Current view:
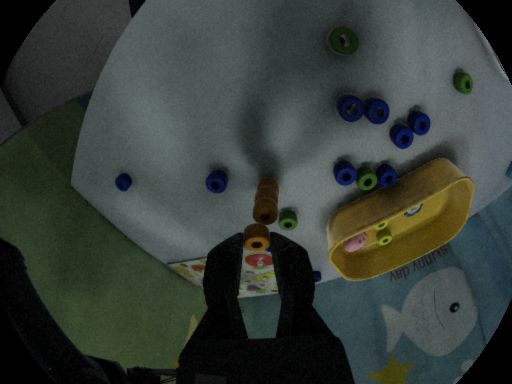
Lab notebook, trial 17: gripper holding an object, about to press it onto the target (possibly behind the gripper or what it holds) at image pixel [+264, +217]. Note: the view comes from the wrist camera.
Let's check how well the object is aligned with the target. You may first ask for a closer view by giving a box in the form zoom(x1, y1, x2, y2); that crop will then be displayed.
zoom(200, 180, 300, 280)
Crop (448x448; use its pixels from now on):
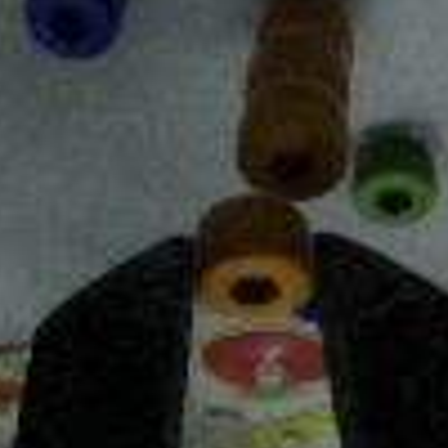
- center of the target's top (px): (290, 169)
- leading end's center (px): (252, 226)
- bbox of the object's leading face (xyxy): [197, 190, 307, 259]
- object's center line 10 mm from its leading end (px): (253, 259)
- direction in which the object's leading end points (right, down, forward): [-0.03, -0.63, 0.77]
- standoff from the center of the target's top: 11.4 mm
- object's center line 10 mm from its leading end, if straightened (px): (248, 259)
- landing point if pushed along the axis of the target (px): (257, 190)
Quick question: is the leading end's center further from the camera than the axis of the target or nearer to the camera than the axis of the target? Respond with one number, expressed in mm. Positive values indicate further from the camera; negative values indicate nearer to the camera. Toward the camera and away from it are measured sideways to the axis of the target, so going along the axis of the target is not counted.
+9.3
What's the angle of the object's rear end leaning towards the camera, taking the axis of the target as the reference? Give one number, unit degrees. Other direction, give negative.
+1
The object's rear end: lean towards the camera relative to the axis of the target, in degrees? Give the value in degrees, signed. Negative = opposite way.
+1
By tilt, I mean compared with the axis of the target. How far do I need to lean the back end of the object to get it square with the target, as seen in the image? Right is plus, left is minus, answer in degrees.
-7°
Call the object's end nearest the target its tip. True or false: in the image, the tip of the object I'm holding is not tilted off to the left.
False
